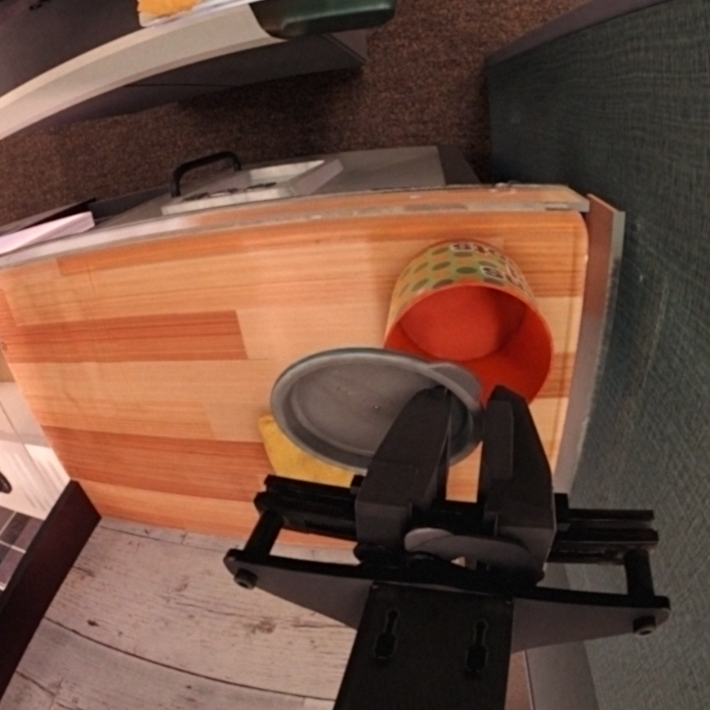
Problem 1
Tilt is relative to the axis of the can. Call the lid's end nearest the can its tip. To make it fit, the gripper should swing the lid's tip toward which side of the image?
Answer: Left

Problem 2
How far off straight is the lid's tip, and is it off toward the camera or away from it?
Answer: 16°, toward the camera

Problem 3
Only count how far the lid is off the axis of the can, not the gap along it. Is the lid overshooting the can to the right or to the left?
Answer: left

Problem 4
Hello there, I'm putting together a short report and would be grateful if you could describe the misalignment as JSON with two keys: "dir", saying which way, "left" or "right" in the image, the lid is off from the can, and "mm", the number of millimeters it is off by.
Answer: {"dir": "left", "mm": 30}
